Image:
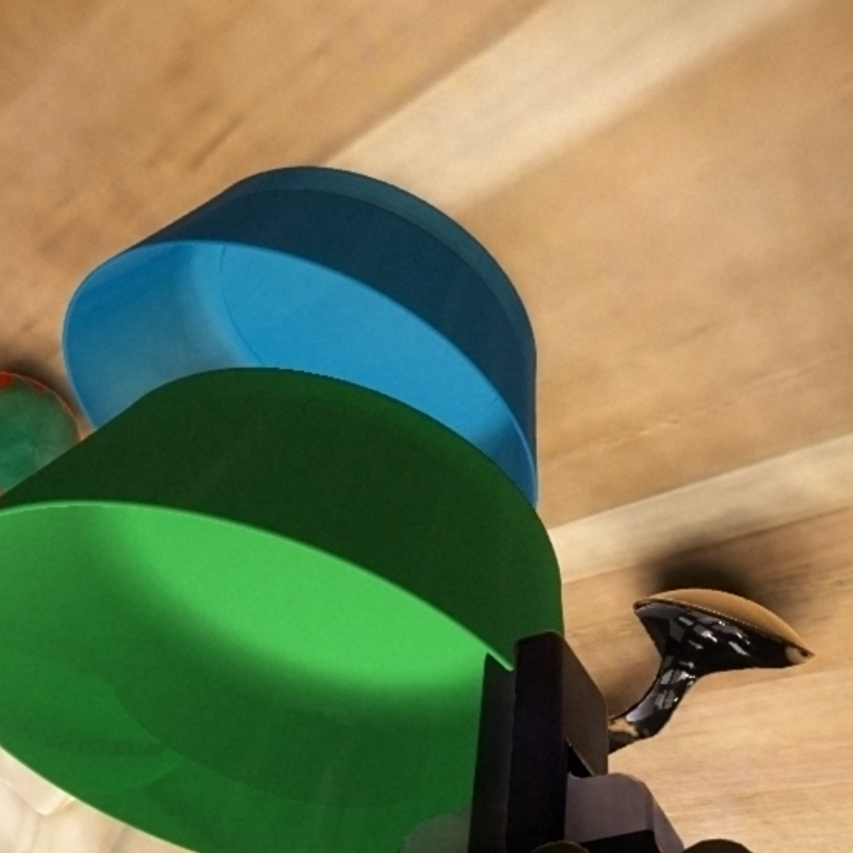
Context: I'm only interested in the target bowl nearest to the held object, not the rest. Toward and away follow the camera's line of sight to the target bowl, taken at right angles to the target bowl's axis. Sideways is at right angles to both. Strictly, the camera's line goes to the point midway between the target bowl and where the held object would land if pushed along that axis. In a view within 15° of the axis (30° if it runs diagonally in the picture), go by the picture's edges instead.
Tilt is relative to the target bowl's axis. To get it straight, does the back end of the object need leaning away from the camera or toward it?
Away from the camera
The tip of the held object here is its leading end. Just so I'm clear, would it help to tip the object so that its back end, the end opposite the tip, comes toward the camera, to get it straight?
No
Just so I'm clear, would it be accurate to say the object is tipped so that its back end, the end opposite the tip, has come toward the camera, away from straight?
Yes
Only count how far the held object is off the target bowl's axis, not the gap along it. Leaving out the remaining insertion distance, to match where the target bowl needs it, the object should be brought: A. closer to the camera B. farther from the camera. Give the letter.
B
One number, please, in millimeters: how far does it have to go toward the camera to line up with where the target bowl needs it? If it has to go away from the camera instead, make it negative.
-25.7 mm
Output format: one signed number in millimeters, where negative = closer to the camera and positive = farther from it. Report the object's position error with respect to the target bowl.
-25.7
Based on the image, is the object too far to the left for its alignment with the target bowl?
No
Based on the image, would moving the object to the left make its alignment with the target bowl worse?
No
